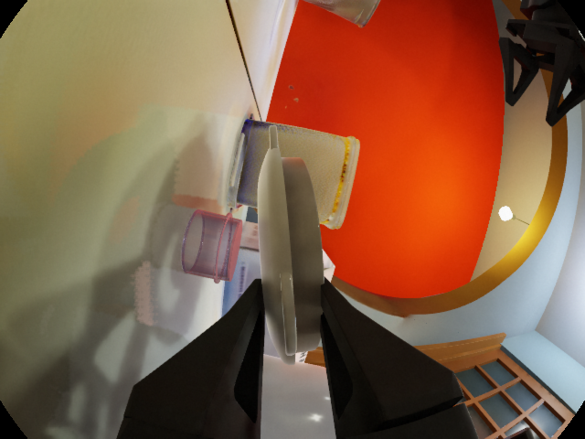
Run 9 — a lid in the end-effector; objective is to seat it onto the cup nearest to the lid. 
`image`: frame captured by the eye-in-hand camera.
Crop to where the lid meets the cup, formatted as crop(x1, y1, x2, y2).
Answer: crop(140, 140, 400, 400)
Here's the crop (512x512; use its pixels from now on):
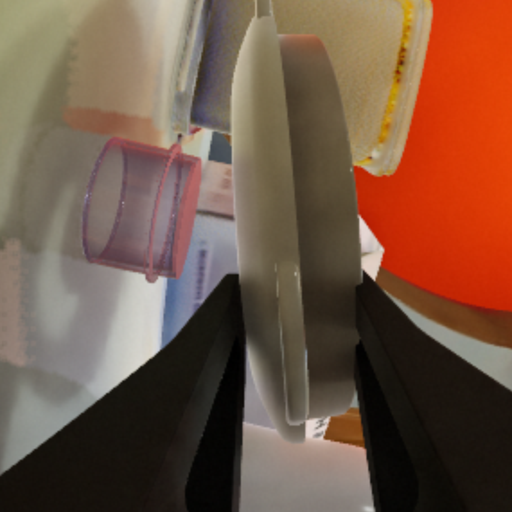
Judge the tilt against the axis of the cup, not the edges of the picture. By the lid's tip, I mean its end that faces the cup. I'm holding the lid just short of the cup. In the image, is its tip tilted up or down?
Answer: Down
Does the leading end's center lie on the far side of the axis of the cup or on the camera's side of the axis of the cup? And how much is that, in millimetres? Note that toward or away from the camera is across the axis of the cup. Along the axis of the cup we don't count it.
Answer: Hard to tell from this view: somewhere between 6.0 mm to the camera's side and 18.0 mm to the far side. I'd look again from closer, or from another side.
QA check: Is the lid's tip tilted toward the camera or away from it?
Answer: The tip is tilted 3.2° away from the camera.
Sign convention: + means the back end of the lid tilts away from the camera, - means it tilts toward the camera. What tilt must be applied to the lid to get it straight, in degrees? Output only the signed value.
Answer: +3.2
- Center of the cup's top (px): (189,218)
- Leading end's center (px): (243,230)
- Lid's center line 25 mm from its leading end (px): (317,225)
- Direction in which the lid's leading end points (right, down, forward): [-0.99, 0.06, -0.09]
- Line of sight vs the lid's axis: 87.9°
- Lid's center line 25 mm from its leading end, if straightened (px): (316,243)
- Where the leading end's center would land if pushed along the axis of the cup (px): (190,220)
